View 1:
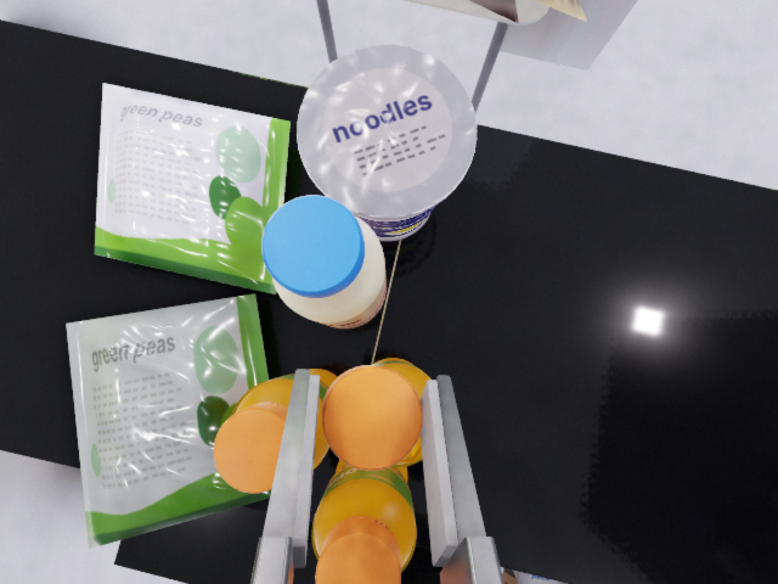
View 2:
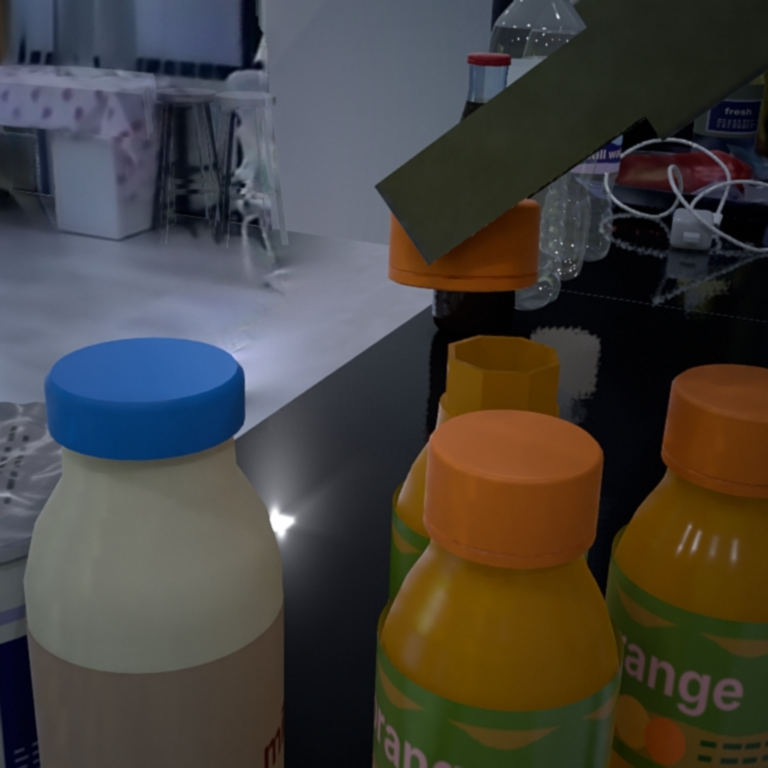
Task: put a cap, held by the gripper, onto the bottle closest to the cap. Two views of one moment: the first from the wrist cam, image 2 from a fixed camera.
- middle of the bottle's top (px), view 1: (396, 429)
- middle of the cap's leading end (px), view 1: (368, 412)
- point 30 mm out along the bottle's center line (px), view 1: (397, 446)
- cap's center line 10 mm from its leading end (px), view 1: (371, 415)
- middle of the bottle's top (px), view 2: (503, 353)
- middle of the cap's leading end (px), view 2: (462, 281)
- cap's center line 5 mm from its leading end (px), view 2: (463, 258)
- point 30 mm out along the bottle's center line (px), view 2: (513, 226)
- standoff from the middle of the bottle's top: 19.3 mm
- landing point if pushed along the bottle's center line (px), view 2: (457, 364)
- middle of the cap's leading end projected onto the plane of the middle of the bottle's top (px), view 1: (370, 405)
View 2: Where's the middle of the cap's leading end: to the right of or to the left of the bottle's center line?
left
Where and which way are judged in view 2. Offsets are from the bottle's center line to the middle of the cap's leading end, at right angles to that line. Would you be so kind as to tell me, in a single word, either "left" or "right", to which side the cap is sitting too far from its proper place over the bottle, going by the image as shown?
left
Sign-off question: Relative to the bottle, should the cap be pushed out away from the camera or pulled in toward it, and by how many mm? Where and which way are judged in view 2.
Out away from the camera, 9.1 mm
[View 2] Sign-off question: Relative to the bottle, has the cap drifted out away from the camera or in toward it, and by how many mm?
In toward the camera, 9.1 mm
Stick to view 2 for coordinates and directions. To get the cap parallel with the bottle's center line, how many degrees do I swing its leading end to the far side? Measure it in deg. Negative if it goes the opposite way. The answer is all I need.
8
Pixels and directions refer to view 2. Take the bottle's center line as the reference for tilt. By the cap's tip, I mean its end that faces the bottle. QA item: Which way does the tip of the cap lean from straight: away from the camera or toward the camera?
The tip leans 8° toward the camera.
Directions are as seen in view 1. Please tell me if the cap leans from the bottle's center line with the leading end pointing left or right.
left
